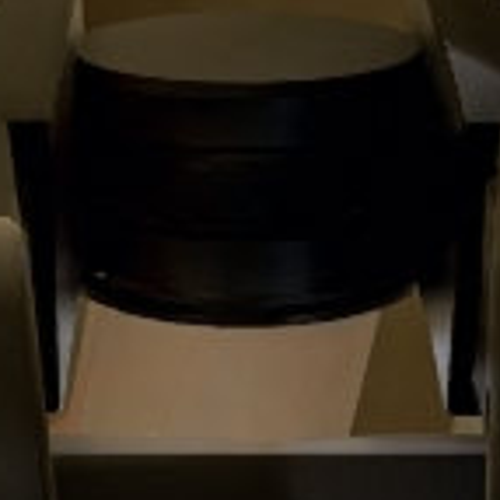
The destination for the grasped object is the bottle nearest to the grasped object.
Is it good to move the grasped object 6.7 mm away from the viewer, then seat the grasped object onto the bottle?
No. Tilt the grasped object's top 12 degrees to the right and 7 degrees toward the viewer, pivoting on its bottom. Then make that move, and slide it straight on.
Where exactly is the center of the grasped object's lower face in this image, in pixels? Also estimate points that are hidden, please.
(246, 268)
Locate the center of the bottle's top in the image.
(239, 276)
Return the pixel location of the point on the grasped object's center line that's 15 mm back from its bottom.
(245, 90)
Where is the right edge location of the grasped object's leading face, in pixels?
(427, 271)
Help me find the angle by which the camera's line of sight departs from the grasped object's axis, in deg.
72 degrees
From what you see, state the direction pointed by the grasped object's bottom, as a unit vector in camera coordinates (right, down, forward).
[0.01, 0.96, 0.27]
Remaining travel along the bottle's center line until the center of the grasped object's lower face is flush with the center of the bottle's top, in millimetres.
4.2 mm
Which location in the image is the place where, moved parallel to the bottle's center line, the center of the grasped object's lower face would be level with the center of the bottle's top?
(236, 312)
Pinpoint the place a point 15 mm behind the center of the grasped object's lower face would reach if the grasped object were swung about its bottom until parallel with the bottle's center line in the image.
(281, 102)
